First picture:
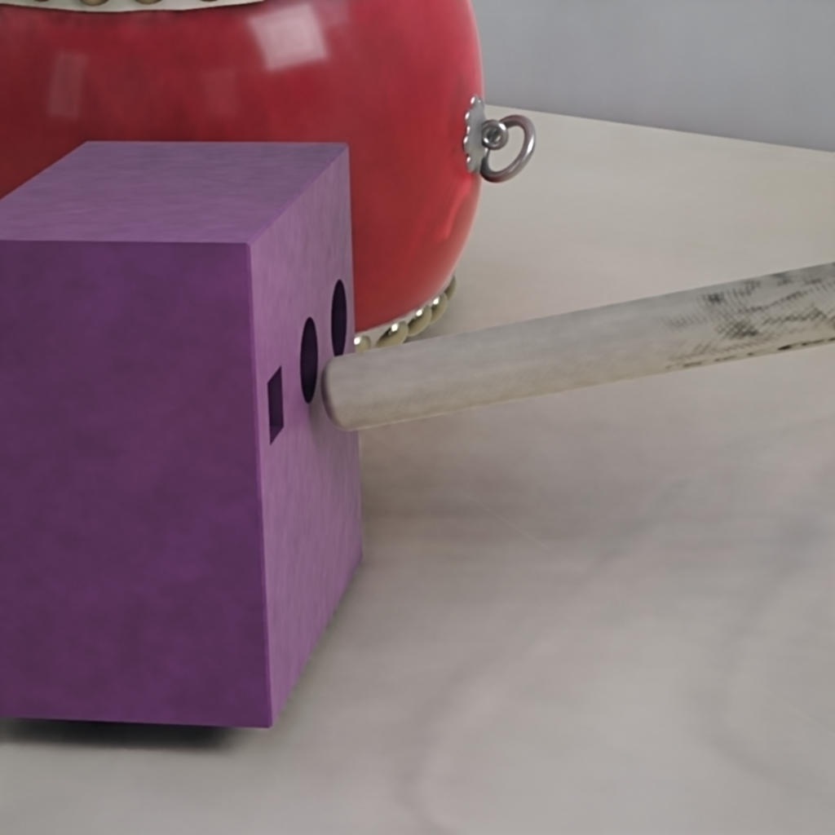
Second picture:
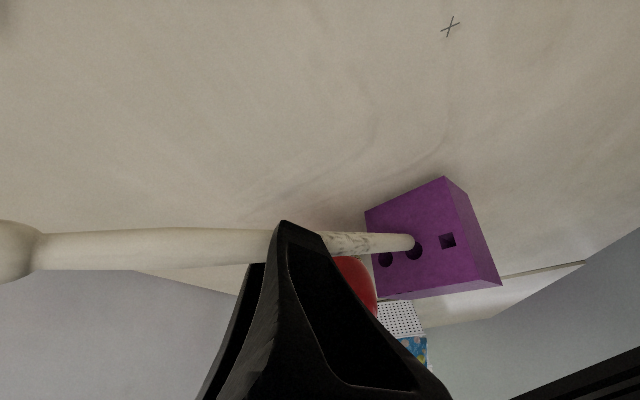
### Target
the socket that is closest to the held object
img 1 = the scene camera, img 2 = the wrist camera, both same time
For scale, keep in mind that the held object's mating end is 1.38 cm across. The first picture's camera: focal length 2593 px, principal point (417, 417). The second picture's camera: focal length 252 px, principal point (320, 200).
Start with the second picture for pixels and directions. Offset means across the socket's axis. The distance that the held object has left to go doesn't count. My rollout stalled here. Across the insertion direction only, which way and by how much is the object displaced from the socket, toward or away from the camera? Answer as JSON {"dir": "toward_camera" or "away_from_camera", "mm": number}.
{"dir": "away_from_camera", "mm": 5.4}

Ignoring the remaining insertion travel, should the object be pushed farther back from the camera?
No.

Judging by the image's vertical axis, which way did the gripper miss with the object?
Up

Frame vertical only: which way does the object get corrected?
Toward the bottom

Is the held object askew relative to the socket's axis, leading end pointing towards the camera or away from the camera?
away

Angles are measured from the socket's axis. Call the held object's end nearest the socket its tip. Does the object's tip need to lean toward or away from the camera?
It needs to lean toward the camera.

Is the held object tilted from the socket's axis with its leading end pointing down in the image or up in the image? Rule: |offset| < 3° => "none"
up

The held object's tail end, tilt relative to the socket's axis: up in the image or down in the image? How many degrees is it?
down, 9°
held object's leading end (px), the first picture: (329, 396)
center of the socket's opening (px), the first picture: (309, 360)
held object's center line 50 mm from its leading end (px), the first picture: (596, 346)
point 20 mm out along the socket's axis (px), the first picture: (418, 362)
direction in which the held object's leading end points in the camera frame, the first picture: [-0.95, 0.17, 0.27]
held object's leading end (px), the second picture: (407, 242)
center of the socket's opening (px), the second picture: (413, 250)
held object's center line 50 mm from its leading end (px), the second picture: (378, 242)
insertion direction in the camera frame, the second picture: [0.74, 0.29, 0.61]
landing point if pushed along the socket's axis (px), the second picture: (409, 242)
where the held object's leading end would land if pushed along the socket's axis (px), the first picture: (312, 395)

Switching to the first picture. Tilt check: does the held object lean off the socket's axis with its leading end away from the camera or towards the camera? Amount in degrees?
away, 6°
